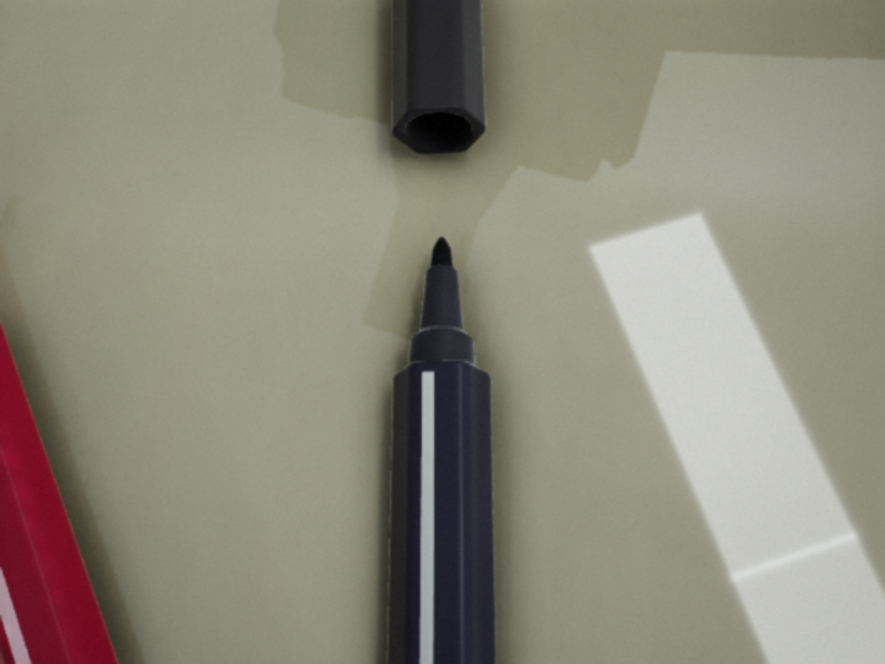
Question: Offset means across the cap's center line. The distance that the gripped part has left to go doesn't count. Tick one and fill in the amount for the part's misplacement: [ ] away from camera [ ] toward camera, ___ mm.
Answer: Away from camera, 2.4 mm
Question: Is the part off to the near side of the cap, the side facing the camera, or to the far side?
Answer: far
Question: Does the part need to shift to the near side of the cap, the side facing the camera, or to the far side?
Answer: near
